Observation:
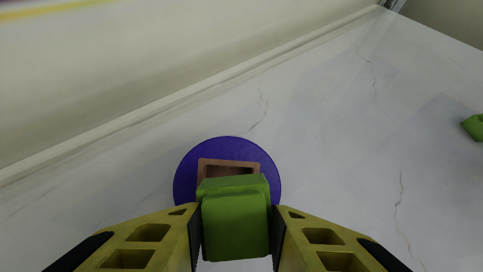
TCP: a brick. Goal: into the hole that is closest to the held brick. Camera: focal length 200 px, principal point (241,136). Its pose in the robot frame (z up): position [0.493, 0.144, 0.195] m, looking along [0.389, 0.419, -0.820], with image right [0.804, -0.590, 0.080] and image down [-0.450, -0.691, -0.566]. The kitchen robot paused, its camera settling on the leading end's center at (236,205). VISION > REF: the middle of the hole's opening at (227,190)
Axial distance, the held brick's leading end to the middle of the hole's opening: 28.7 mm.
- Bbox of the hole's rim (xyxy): [200, 164, 254, 216]
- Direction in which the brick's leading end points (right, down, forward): [-0.02, -0.05, 1.00]
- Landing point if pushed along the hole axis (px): (236,187)
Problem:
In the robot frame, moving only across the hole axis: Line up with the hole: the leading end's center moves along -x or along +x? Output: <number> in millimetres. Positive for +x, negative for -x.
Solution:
-6
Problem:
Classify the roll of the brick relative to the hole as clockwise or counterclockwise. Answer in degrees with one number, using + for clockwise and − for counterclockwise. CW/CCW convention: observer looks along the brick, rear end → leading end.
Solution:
-10
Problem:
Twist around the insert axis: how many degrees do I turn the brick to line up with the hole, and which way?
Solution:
10°, clockwise
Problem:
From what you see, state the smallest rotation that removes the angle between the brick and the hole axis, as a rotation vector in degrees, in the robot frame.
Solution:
[1, 0, 0]
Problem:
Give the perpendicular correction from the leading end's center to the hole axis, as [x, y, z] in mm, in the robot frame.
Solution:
[-5.6, 2.3, -1.4]
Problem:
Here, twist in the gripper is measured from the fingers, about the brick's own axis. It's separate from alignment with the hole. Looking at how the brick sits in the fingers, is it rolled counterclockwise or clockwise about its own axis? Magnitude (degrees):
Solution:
Counterclockwise, 8°
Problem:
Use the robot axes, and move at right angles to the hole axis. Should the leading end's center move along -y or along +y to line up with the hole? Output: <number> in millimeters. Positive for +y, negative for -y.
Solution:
2
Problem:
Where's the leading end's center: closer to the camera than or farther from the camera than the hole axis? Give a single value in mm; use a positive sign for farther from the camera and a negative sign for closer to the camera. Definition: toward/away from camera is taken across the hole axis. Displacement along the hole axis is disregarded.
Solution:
-2
